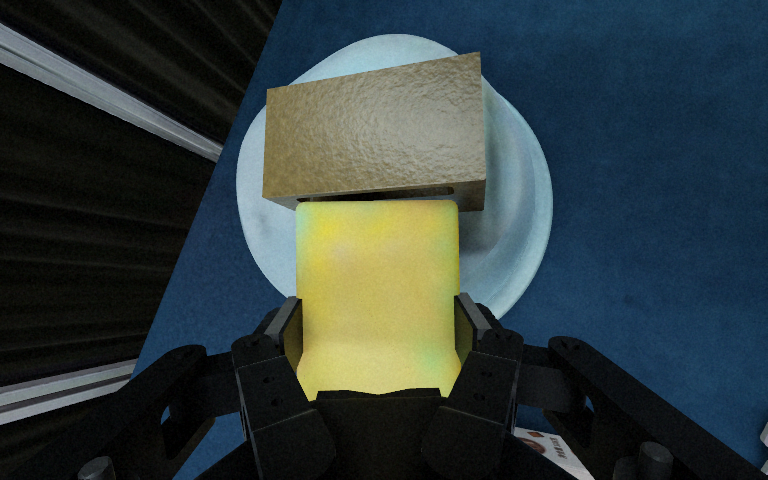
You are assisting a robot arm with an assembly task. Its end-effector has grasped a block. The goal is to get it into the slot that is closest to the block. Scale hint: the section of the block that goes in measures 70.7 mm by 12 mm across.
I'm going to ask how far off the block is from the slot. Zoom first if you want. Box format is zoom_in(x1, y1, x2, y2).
zoom_in(210, 130, 560, 480)
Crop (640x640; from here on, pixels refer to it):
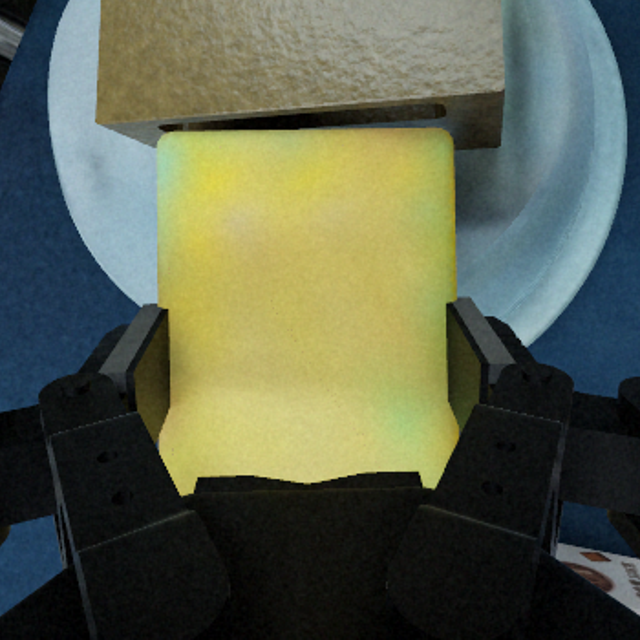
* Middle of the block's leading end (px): x=306, y=130
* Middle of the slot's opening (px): x=297, y=121
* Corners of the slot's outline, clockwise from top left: x=152, y=125, x=443, y=101, x=447, y=117, x=178, y=138
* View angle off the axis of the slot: 75°
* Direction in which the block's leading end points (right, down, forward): [-0.01, -1.00, 0.01]
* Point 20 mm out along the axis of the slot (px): x=297, y=201
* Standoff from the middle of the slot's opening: 0.0030 m
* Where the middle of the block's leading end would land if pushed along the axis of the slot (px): x=306, y=118
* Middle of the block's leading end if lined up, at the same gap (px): x=297, y=133
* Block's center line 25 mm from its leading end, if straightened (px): x=306, y=233
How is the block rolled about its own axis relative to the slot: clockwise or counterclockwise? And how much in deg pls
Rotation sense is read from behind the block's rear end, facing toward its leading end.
16° clockwise
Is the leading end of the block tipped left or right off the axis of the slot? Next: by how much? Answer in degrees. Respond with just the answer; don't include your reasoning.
0°
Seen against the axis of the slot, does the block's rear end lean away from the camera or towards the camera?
Away
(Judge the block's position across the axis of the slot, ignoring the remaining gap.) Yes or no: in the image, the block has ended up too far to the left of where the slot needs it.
No
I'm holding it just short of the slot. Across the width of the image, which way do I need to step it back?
To the left.
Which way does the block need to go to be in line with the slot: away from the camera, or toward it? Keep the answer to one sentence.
It needs to go away from the camera.
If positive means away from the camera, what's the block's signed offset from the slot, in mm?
-3.4 mm
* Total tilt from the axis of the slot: 8°
